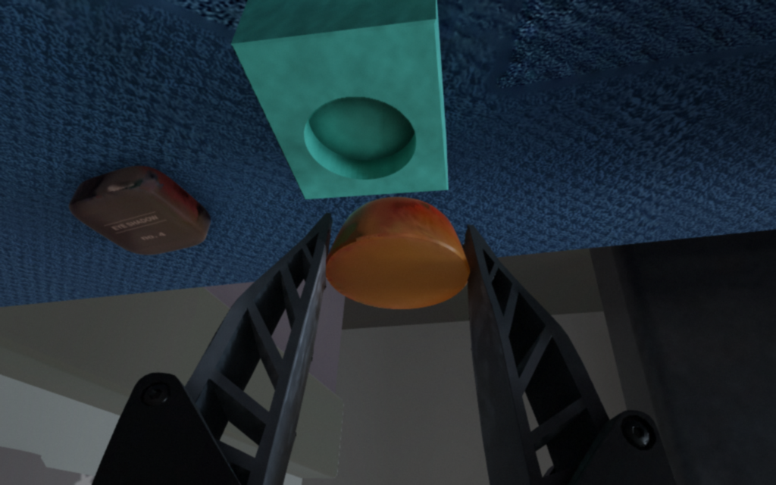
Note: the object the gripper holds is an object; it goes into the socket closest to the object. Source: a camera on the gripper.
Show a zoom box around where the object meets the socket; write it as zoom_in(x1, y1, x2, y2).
zoom_in(280, 60, 620, 400)
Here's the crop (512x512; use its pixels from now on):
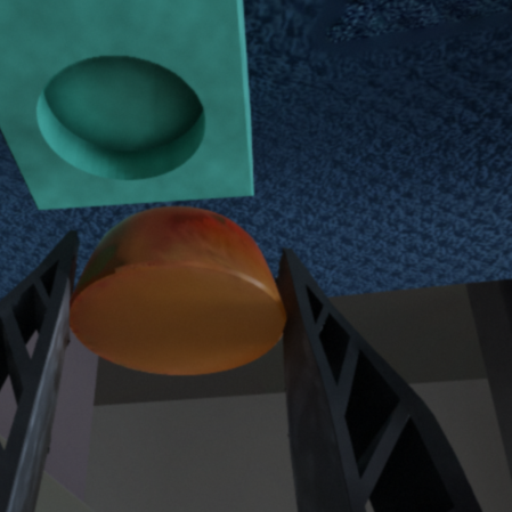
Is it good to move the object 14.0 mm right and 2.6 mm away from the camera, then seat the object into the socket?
No. That move goes the wrong way. Move the object 14.0 mm left and 2.6 mm away from the camera. Then push it straight in.
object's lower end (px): (178, 253)
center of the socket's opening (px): (121, 124)
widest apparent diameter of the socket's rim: 169 px
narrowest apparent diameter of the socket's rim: 123 px
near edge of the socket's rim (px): (122, 55)
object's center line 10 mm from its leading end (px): (177, 296)
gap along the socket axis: 37.0 mm
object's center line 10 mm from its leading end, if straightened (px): (177, 297)
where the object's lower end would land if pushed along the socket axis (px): (183, 120)
